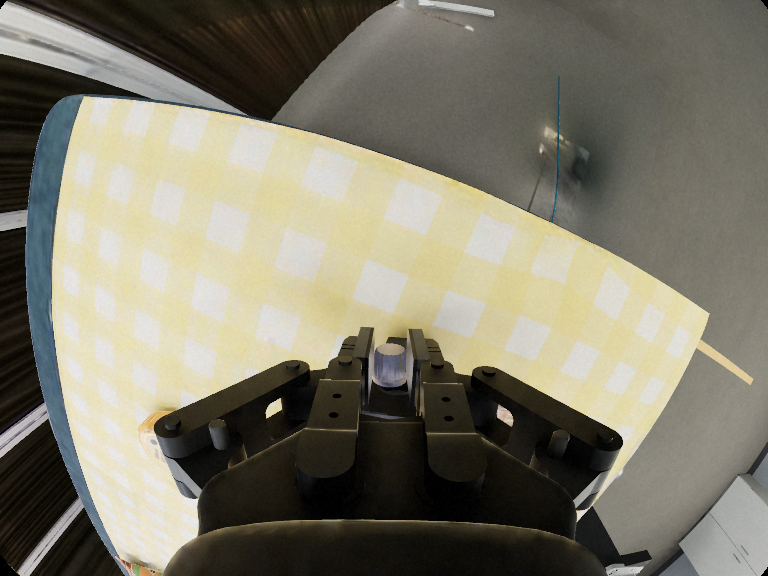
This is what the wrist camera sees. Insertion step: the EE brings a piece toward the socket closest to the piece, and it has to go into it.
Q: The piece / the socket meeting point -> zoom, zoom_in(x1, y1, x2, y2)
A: zoom_in(340, 320, 440, 420)
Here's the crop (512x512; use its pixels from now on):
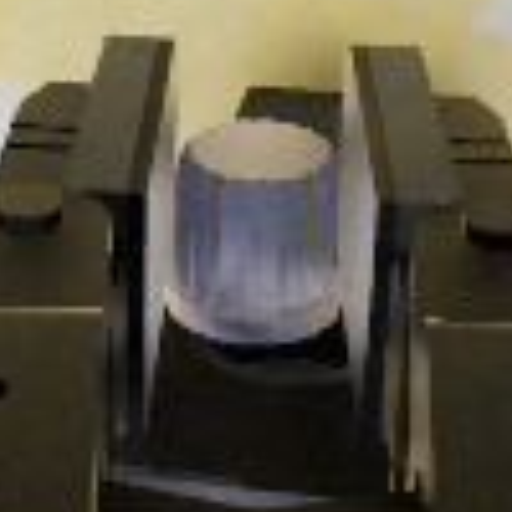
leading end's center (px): x=253, y=299
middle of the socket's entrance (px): x=293, y=324
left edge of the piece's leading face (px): x=166, y=295
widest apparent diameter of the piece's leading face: 175 px
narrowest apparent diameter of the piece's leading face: 87 px
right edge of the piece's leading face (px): x=341, y=302
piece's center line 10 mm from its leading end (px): x=257, y=208
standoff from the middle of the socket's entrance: 2 mm
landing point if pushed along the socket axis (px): x=253, y=314

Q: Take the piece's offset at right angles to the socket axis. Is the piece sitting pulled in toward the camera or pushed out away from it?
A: Pushed out away from the camera, 2 mm.

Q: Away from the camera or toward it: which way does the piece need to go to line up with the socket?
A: toward

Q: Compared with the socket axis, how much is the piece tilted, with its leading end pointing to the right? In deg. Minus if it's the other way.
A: -1
